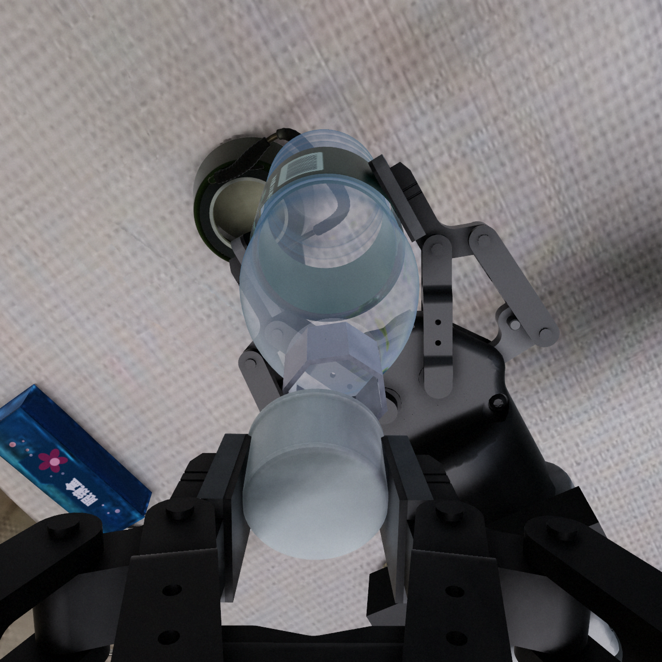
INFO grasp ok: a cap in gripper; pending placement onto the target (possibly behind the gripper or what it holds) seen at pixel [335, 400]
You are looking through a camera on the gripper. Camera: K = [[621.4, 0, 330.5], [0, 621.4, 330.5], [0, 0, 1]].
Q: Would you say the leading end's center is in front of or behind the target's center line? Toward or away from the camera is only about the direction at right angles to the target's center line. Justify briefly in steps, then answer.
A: Leading end at (316, 447), target at (335, 400)
Gap along the axis ≈ 7.5 mm
Pushed straight on, it lands at (316, 429)
Its miss has a component of 27.9 px away from the viewer
Scale that way ≈ 3.23 px/mm
Offset = 27.9 / 3.23 = 8.6 mm
Answer: Behind

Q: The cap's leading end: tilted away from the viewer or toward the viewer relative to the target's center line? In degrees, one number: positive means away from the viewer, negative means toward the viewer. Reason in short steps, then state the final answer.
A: Leading end at (316, 447)
20 mm back along its center line: (315, 502)
If it were straight, that would be at (316, 505)
The difference has a component of 2.8 px toward the viewer
At about 3.46 px/mm, that's 2.8 / 3.46 = 0.8 mm
Its rear end leans asin(0.8 / 20) = 2° that way, so its leading end points away from the viewer
Answer: 2
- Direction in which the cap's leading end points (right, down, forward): [-0.01, -0.43, 0.90]
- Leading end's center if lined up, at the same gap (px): (336, 418)
